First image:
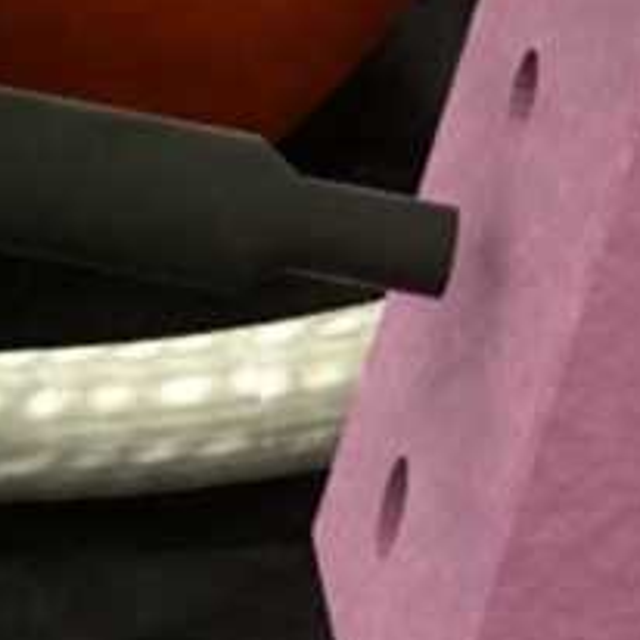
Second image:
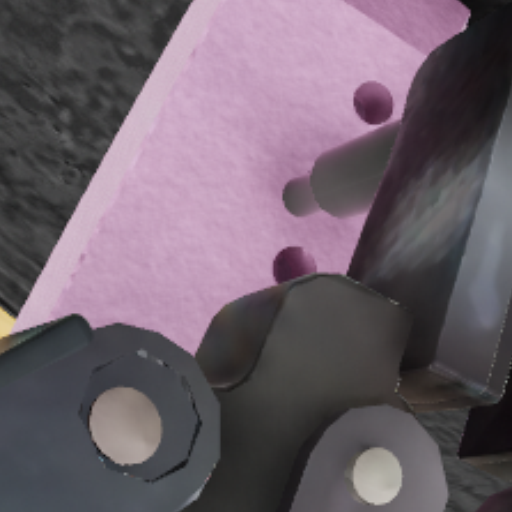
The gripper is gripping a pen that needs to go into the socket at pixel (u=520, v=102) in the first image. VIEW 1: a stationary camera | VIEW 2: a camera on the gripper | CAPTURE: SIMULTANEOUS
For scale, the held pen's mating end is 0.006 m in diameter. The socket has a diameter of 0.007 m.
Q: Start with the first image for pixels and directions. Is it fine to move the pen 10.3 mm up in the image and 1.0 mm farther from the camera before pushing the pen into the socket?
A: Not yet. Swing the pen's rear end 2.1° up in the image and 3.6° closer to the camera, pivoting on its leading end. Then make that move, and push it straight in.
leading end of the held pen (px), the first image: (448, 253)
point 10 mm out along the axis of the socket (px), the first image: (369, 67)
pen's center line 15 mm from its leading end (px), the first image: (216, 209)
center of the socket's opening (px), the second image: (294, 269)
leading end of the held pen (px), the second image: (300, 197)
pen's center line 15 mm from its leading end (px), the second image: (350, 180)
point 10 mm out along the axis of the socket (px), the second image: (321, 264)
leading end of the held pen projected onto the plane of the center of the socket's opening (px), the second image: (294, 199)
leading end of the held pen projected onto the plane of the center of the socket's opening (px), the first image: (488, 262)
